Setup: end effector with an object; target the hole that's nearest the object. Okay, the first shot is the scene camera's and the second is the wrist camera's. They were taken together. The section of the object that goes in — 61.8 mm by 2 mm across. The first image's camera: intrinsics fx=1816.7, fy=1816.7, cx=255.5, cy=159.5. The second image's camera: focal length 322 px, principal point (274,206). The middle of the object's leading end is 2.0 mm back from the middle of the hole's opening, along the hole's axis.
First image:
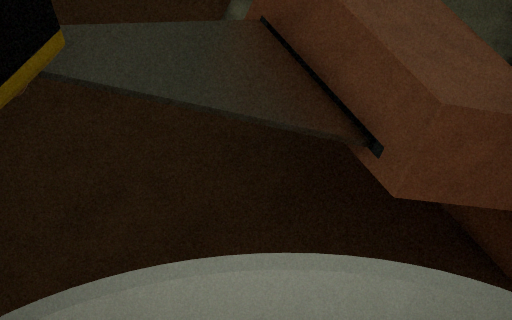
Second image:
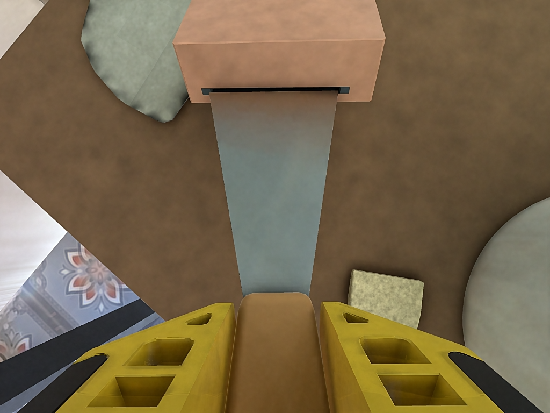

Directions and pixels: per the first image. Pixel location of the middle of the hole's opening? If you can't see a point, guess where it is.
(317,84)
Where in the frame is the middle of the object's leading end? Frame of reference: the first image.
(312,81)
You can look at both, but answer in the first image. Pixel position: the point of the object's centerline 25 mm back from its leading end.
(247,74)
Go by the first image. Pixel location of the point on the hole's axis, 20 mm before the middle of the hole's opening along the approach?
(264,75)
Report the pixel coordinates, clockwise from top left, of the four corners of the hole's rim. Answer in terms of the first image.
(268,22), (376,139), (371,150), (263,32)
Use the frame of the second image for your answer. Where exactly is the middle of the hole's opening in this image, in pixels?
(274,90)
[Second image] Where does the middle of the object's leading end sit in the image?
(273,92)
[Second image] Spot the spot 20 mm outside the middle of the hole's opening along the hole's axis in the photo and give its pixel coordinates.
(272,118)
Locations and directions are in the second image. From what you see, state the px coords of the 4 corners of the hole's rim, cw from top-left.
(209,88), (340,87), (339,93), (211,94)
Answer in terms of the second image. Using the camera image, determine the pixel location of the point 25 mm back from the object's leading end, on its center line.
(274,128)
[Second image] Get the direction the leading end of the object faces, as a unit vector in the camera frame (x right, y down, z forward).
[-0.01, -0.82, 0.57]
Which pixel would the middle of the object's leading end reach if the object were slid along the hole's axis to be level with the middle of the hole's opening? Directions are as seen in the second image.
(273,90)
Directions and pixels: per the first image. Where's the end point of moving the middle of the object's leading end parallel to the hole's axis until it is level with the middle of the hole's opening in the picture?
(317,82)
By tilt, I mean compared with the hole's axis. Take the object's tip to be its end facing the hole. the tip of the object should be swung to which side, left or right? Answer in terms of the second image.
right
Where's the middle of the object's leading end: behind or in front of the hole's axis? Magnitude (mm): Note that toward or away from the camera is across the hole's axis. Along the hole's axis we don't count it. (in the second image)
0 mm
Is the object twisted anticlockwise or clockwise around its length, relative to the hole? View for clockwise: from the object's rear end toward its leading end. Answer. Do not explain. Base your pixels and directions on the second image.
Clockwise
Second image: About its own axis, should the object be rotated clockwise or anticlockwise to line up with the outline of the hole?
Anticlockwise
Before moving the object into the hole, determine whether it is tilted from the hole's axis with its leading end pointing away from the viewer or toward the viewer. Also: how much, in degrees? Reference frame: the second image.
0°
